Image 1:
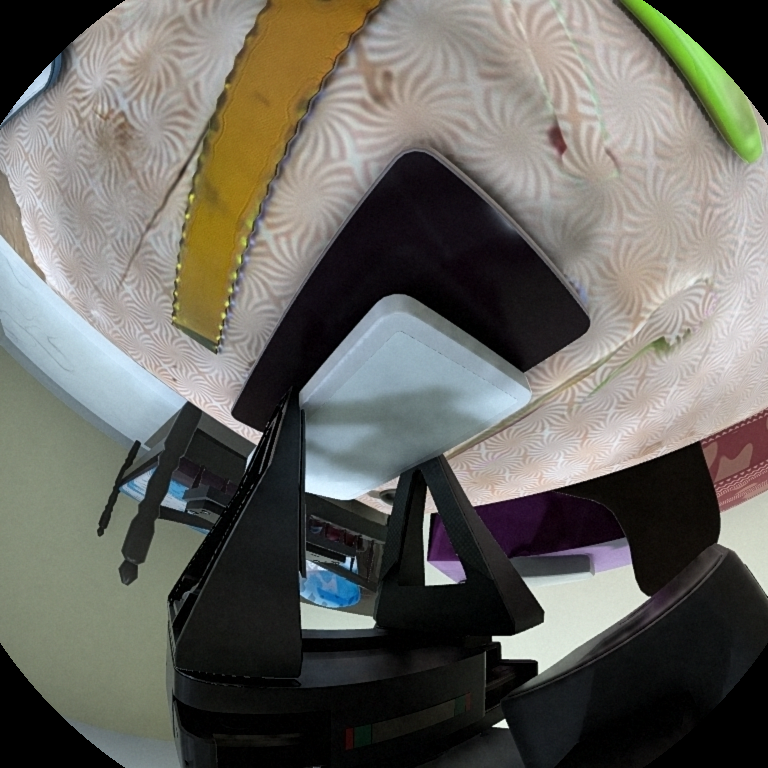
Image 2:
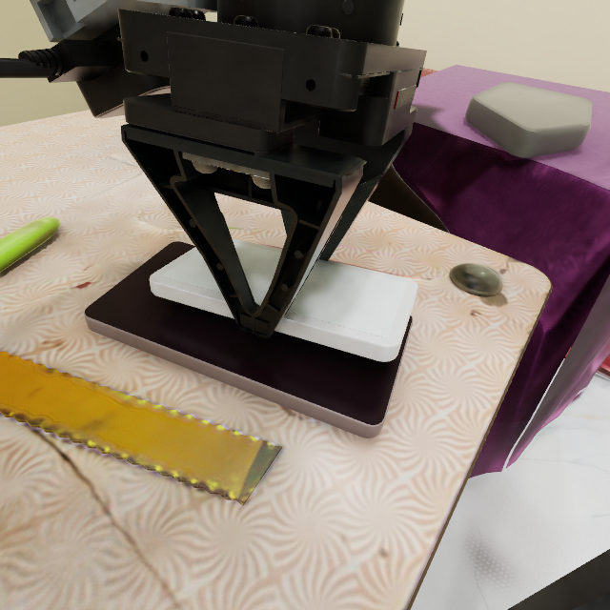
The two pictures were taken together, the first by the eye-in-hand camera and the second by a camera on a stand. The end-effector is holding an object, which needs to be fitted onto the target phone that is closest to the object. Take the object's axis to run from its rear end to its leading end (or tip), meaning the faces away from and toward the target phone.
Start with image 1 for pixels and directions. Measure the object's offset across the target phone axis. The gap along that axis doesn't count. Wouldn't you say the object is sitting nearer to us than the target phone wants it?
No
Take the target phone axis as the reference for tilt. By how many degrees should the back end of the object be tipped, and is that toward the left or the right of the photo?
9°, toward the left.
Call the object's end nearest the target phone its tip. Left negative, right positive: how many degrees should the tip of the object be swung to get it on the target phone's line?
9°
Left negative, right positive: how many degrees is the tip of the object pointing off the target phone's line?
-9°
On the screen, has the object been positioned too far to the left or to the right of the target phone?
It has been positioned too far to the right.
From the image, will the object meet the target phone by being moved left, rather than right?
Yes
